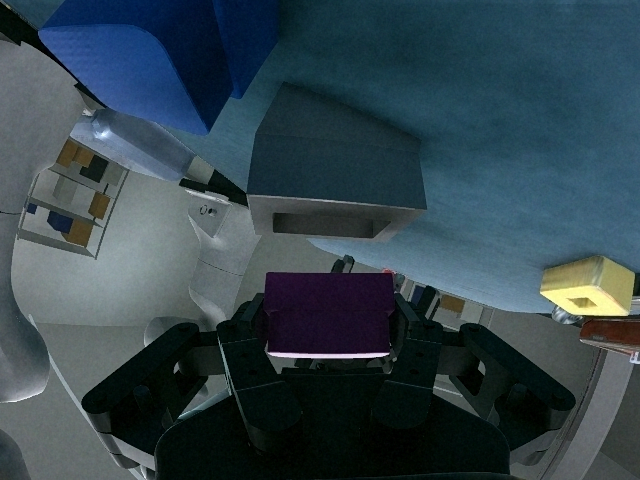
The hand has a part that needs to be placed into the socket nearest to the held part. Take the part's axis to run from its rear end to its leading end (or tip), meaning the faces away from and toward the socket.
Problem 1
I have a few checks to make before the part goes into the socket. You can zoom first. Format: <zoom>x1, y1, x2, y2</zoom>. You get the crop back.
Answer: <zoom>200, 170, 450, 420</zoom>
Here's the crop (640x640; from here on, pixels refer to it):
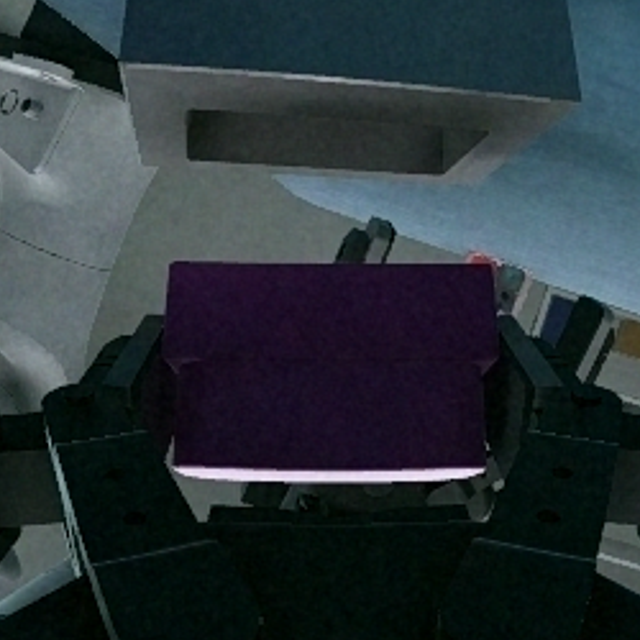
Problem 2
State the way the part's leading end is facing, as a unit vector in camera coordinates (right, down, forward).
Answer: [0.01, -0.88, 0.48]
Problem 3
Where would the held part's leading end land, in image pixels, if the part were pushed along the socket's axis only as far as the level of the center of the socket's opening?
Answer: (330, 143)
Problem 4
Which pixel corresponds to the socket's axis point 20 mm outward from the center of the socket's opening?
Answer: (329, 233)
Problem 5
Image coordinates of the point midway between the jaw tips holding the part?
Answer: (329, 362)
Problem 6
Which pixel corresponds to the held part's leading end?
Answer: (330, 290)
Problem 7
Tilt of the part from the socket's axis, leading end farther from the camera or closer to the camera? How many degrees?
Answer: 11° farther
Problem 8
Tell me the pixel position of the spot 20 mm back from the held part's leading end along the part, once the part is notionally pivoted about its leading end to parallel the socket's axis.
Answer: (329, 385)
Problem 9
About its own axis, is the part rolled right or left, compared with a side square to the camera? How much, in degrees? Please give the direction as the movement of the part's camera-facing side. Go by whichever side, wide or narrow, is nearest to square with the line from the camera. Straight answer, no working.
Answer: 1° right
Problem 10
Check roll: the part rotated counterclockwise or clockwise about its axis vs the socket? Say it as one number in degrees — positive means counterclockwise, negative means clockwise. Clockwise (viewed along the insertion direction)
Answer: 10
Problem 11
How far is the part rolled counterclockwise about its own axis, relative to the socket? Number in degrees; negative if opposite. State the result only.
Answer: 10
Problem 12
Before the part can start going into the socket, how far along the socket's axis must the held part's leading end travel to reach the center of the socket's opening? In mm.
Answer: 32.4 mm
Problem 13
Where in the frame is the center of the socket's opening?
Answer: (330, 146)
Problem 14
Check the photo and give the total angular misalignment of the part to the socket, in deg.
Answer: 11
